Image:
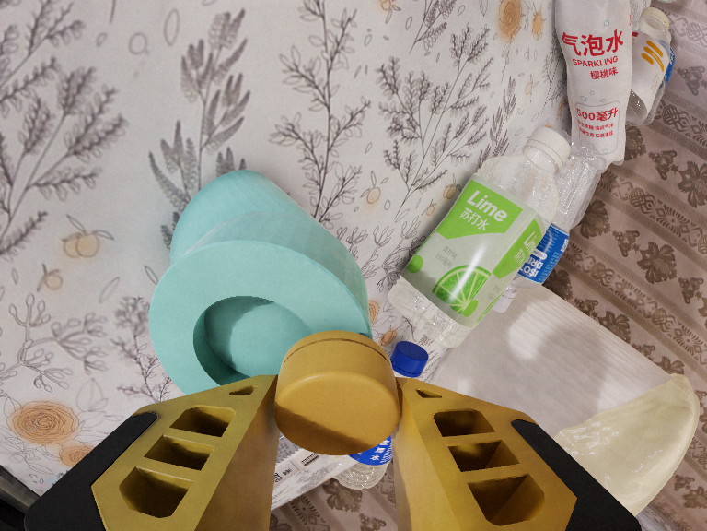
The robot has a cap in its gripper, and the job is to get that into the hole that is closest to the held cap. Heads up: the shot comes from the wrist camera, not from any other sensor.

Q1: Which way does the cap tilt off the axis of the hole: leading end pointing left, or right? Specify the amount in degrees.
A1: left, 1°
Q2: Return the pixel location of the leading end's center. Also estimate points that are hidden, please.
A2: (336, 375)
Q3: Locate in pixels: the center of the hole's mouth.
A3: (254, 354)
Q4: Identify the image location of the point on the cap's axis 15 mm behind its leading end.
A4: (336, 417)
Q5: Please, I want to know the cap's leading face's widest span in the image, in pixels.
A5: 112 px
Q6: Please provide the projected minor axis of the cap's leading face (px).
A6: 83 px
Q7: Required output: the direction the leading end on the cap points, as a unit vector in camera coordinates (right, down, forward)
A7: [-0.04, -0.40, 0.92]
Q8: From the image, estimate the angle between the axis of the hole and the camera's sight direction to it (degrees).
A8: 40°
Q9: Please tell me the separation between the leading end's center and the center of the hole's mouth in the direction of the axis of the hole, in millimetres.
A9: 3.1 mm
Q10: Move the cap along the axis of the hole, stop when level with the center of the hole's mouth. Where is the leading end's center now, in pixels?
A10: (336, 368)
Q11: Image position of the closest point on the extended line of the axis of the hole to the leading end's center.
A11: (251, 360)
